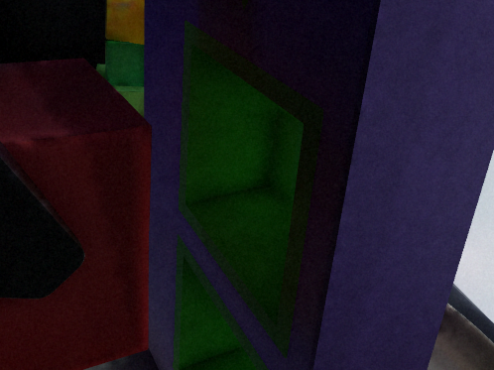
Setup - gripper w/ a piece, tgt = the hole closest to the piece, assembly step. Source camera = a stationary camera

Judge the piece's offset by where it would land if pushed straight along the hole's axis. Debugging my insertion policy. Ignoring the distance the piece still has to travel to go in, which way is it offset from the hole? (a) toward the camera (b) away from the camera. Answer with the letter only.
b
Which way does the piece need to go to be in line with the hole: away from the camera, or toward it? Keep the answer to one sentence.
It needs to go toward the camera.
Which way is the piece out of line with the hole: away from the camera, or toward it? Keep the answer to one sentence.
It is out of line away from the camera.
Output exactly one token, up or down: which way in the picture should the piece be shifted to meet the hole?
down
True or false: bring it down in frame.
True
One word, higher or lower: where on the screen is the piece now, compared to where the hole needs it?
higher
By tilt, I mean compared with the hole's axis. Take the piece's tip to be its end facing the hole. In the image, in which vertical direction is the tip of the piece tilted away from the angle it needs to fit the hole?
Down
